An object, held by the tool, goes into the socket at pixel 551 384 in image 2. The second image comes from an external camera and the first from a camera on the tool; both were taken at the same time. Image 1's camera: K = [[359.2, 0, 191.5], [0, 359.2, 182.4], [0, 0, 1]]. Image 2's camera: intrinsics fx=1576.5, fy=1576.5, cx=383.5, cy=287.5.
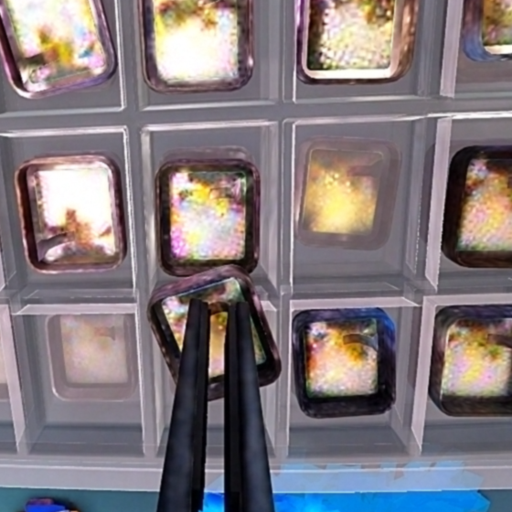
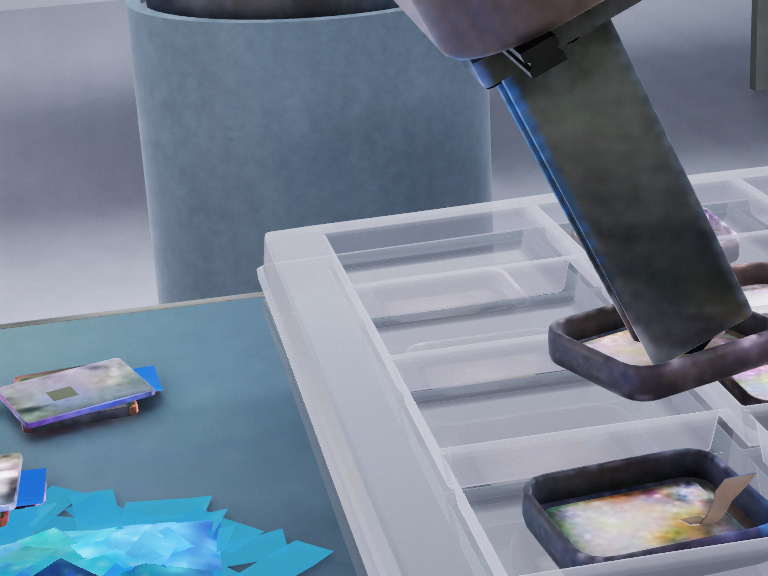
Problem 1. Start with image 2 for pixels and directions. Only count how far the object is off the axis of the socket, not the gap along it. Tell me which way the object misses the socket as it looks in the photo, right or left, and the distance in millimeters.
Right, 26.5 millimeters
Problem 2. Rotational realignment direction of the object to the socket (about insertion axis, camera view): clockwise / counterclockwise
clockwise
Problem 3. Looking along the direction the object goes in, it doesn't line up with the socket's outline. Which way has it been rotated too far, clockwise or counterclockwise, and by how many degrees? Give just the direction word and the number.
counterclockwise 18.9
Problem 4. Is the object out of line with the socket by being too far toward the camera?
No
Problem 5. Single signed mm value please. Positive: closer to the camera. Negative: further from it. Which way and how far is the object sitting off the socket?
-8.8
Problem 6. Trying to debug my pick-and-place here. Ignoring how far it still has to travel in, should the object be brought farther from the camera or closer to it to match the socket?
Closer
